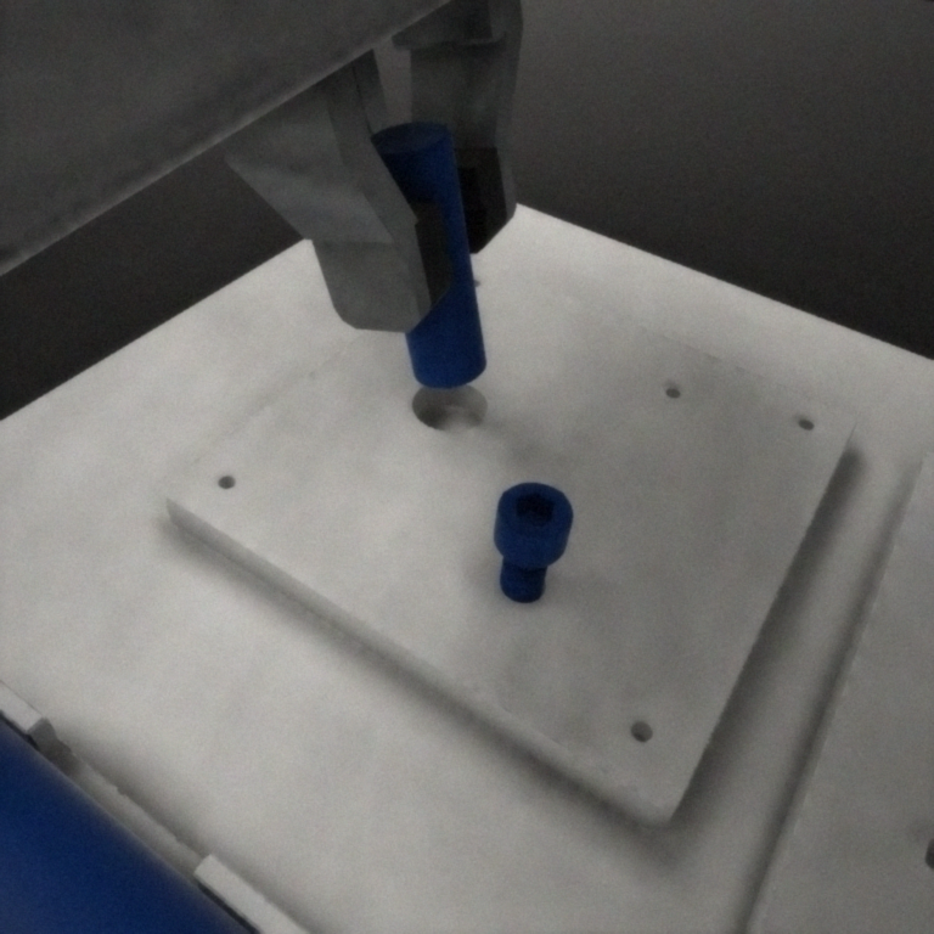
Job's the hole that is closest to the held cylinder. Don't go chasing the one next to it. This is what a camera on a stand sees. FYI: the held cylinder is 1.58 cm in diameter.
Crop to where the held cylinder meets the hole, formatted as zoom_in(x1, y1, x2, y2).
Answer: zoom_in(250, 30, 730, 510)
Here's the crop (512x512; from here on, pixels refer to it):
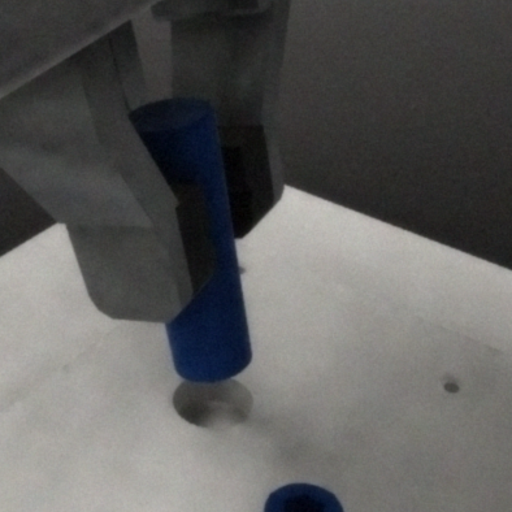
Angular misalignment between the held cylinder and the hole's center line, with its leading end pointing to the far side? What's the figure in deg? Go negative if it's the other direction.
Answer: -5
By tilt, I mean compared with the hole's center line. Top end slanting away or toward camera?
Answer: away
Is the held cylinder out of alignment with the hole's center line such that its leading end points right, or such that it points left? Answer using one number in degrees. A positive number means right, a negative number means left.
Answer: 12
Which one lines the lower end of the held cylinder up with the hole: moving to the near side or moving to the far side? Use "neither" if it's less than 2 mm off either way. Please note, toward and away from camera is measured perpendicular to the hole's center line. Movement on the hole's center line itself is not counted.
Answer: neither
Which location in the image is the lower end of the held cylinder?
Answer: [213, 361]
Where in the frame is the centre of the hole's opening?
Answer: [213, 400]
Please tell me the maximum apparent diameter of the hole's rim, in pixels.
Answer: 80
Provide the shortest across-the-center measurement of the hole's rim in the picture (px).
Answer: 53
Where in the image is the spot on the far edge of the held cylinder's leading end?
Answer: [215, 339]
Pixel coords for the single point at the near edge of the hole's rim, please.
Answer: [211, 428]
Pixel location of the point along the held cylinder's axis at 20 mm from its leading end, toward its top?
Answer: [196, 272]
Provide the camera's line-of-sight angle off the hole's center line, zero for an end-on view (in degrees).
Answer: 49
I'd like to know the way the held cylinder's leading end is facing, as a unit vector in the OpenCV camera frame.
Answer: [0.14, 0.75, 0.65]
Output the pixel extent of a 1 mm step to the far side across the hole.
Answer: 3.2
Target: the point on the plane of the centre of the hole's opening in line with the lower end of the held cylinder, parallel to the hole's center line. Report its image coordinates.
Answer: [210, 397]
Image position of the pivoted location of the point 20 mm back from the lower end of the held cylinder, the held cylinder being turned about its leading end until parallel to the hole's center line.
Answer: [219, 276]
